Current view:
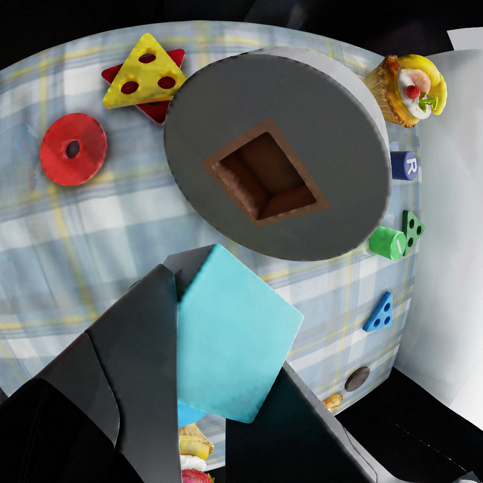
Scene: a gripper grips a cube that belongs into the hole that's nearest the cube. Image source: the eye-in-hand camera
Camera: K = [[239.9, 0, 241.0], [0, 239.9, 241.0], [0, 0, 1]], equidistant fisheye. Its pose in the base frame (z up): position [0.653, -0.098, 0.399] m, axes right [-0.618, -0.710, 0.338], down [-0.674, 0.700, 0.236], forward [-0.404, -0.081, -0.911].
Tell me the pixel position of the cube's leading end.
[231, 282]
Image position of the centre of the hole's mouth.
[261, 182]
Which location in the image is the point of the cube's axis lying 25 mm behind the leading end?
[183, 366]
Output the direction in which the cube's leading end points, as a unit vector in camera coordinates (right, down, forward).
[0.46, -0.77, 0.44]
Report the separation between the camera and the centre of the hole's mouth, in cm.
9.4 cm
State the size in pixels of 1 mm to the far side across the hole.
1.9
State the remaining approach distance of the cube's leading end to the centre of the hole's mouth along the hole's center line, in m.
0.0440 m
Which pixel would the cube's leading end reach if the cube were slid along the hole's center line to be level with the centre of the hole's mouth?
[285, 185]
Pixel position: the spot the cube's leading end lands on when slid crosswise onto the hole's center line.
[201, 273]
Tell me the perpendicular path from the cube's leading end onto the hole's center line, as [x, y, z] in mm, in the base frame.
[4.9, 4.4, -7.2]
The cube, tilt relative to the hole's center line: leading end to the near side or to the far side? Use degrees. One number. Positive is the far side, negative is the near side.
-7
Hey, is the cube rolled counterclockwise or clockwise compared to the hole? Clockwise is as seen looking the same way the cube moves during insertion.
counterclockwise
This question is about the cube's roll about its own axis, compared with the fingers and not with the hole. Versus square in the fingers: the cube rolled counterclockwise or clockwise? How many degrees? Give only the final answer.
counterclockwise, 2 deg
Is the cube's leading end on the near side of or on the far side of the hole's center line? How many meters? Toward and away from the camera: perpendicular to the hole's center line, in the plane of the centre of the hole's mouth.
near side, 0.0051 m
